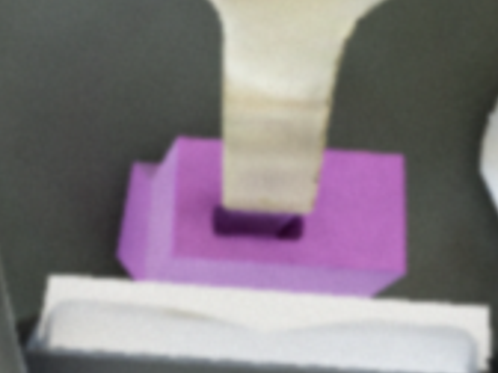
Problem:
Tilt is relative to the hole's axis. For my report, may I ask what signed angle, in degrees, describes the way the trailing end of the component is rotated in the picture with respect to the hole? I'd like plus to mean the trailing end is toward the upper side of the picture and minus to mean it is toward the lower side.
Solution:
-5°
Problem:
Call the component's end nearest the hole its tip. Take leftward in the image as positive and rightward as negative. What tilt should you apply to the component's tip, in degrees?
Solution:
11°
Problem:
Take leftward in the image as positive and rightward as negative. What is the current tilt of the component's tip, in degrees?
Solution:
-11°
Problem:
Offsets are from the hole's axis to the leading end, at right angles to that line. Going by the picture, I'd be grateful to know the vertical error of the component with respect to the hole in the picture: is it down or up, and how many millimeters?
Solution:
Up, 3.9 mm
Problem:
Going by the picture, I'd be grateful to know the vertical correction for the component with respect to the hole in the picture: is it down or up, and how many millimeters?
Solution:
Down, 3.9 mm
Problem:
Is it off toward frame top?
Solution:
Yes
